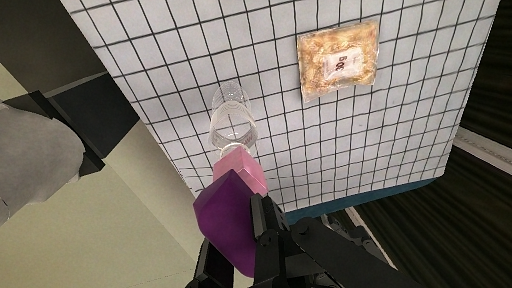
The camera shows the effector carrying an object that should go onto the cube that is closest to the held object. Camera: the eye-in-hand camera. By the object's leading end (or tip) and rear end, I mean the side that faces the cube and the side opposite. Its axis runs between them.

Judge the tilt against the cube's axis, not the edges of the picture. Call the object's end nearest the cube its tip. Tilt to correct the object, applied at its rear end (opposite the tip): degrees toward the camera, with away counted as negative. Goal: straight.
-18°

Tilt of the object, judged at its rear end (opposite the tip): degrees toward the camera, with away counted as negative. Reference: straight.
18°

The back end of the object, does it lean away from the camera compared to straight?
No

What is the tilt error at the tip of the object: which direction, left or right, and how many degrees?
Right, 6°

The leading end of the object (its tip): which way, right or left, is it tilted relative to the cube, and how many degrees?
Right, 6°
